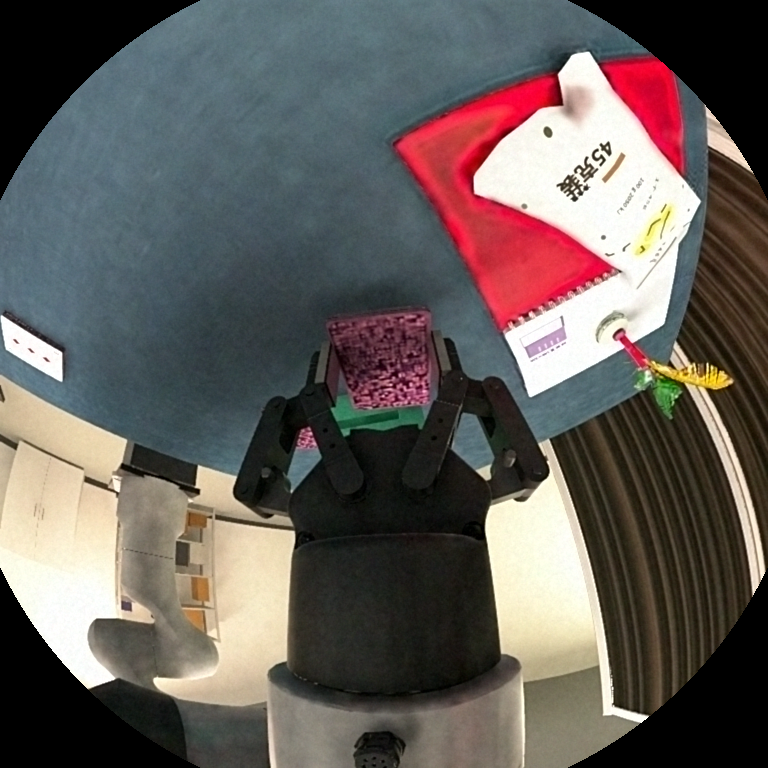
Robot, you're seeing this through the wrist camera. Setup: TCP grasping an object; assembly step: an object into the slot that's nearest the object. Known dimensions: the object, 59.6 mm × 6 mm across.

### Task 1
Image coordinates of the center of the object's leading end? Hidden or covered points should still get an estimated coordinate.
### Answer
[391, 404]
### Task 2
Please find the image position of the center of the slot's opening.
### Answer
[365, 420]
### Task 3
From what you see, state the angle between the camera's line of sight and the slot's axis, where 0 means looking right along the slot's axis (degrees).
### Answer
29°
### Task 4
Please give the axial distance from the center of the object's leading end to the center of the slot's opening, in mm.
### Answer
35 mm
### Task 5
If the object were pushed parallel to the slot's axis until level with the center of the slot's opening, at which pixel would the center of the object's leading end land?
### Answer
[395, 424]
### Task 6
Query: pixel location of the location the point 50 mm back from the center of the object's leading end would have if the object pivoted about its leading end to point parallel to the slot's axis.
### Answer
[384, 365]
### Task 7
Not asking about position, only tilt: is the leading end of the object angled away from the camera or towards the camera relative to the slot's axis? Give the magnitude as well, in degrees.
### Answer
towards, 4°
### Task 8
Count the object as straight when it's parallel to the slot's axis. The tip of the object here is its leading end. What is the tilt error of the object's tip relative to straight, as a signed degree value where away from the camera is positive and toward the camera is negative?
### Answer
-4°
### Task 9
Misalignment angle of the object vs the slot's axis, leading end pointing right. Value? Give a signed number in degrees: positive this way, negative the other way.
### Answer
-1
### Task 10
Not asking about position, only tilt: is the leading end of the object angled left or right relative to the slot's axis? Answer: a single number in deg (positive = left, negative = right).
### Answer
1
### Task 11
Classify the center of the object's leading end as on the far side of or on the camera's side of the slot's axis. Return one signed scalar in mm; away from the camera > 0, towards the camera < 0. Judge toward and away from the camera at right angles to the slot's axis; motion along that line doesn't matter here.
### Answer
-12
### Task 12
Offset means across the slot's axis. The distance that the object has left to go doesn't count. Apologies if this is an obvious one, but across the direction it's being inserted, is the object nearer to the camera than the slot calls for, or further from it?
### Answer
nearer
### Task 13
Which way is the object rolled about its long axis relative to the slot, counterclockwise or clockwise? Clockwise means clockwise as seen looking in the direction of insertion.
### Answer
clockwise
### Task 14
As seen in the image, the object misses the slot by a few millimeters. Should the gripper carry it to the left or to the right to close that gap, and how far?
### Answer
To the left, 25 mm
